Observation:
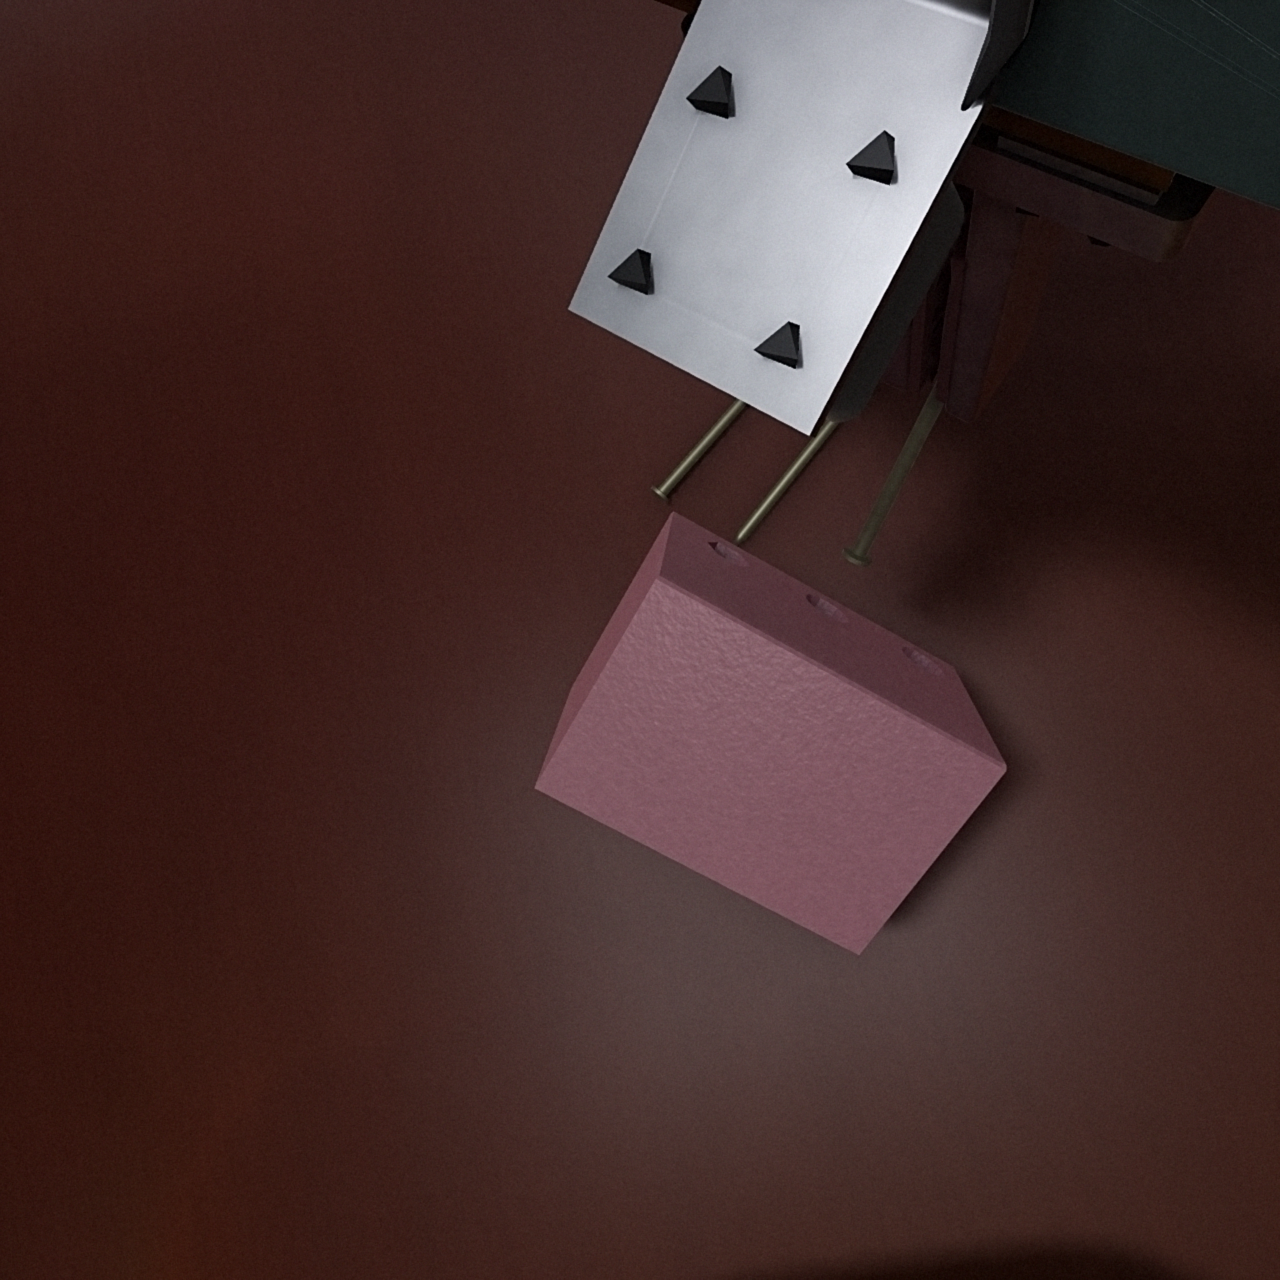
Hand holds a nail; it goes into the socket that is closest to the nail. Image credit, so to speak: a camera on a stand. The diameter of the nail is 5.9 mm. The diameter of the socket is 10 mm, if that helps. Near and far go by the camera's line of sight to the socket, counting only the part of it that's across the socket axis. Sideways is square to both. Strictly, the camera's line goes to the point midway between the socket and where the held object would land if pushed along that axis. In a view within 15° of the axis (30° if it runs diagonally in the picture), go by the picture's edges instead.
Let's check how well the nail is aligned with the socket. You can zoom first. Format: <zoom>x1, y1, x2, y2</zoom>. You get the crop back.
<zoom>770, 400, 1030, 660</zoom>
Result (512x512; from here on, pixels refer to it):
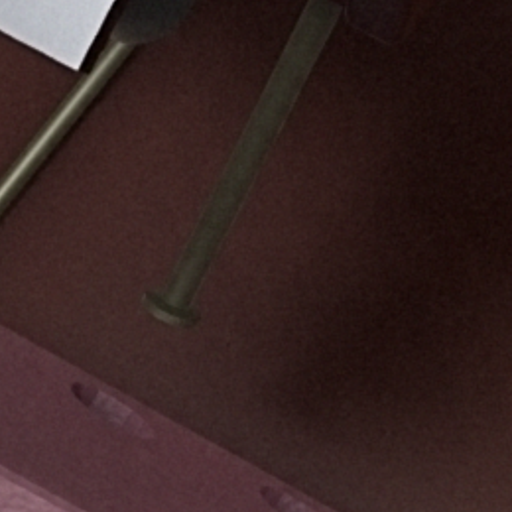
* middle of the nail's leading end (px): [169, 312]
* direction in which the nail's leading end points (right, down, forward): [-0.33, 0.82, 0.47]
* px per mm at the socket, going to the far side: 2.3
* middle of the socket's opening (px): [112, 410]
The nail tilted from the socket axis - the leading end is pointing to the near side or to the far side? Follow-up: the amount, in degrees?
far side, 9°
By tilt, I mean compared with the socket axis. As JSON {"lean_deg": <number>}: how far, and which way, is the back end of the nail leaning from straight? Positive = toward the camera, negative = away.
{"lean_deg": 9}
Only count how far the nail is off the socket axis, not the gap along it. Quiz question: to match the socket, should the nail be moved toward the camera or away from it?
Away from it
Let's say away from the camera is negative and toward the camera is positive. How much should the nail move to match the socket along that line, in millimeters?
-3.9 mm
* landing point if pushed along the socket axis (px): [101, 415]
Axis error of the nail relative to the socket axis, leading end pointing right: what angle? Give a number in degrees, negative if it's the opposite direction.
6
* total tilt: 11°
